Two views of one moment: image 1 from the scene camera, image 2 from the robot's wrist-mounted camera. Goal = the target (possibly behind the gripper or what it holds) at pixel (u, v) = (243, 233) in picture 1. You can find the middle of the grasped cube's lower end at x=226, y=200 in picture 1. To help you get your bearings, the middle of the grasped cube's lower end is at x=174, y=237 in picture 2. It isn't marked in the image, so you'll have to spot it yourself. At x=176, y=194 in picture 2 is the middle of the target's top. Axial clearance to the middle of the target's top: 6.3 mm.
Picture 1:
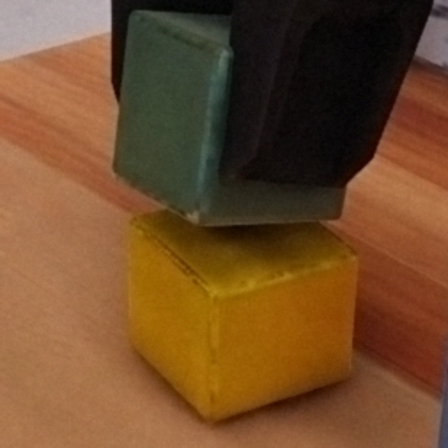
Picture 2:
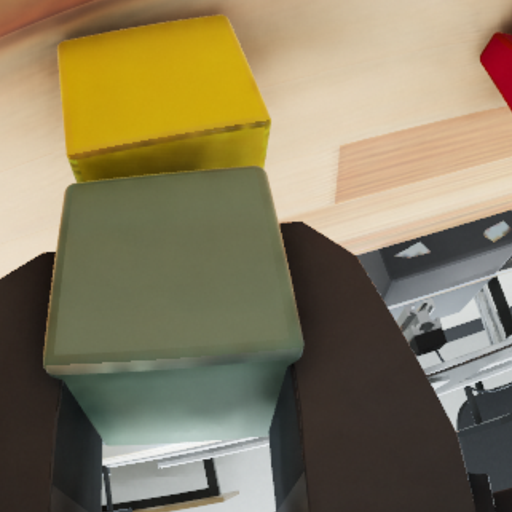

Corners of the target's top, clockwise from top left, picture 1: x=124, y=215, x=271, y=180, x=363, y=253, x=212, y=294
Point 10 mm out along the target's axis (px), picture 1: x=245, y=182
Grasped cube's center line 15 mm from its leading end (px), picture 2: x=177, y=318
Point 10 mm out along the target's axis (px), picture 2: x=188, y=248
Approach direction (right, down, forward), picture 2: [-0.17, -0.89, 0.42]
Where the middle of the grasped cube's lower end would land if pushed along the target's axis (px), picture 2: x=167, y=204
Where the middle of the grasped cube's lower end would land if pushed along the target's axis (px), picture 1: x=225, y=233

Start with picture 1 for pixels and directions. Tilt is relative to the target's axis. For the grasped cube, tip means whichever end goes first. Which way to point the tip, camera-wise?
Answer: Away from the camera.

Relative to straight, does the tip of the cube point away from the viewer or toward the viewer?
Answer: toward

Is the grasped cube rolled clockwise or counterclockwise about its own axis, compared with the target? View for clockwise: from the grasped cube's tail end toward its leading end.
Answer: Counterclockwise

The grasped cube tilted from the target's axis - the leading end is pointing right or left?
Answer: Left

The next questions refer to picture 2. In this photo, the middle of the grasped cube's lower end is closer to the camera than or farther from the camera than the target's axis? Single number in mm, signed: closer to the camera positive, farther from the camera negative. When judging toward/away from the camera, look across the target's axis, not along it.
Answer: -2.5
